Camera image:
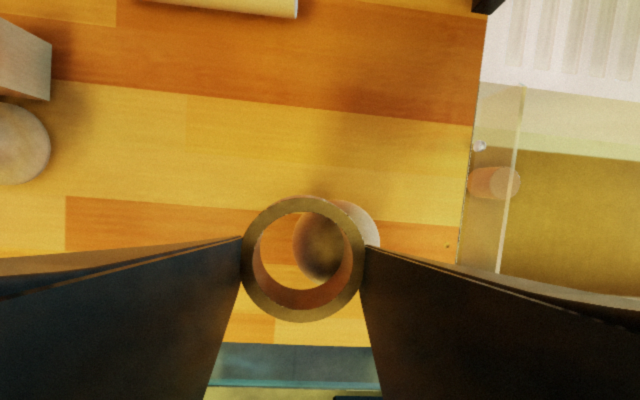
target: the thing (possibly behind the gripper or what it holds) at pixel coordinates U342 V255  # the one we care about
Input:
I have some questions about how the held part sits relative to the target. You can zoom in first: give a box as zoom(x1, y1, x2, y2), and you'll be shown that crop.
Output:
zoom(210, 170, 380, 340)
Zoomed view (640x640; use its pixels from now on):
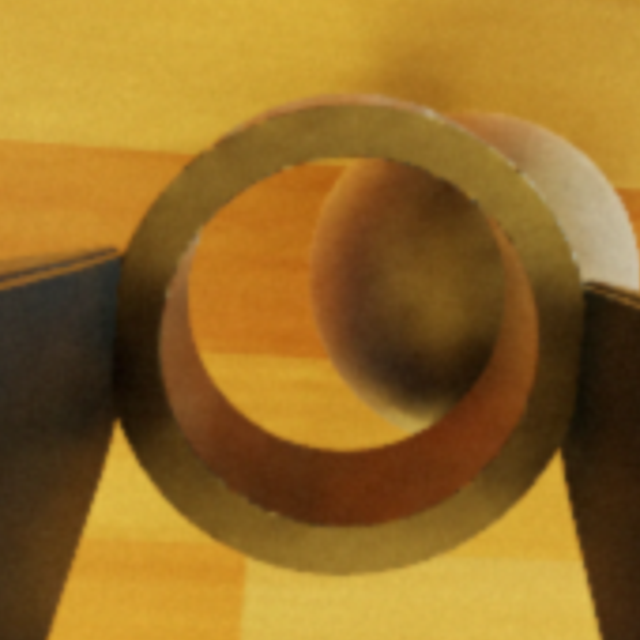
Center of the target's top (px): [497, 322]
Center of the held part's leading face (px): [349, 296]
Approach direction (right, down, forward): [-0.07, -0.08, 0.99]
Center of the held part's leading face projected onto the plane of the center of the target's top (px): [349, 292]
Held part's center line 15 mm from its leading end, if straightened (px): [349, 344]

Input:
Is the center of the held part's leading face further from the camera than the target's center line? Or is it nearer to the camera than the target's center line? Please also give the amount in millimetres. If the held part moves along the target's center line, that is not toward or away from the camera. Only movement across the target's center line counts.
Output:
Nearer, 7.5 mm

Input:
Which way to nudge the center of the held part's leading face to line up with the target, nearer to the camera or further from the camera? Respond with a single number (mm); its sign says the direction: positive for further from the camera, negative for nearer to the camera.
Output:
7.5

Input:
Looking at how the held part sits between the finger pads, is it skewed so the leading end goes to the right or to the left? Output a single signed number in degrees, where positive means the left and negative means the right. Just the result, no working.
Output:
0

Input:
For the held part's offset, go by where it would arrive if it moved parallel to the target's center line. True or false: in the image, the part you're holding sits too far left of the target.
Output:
True
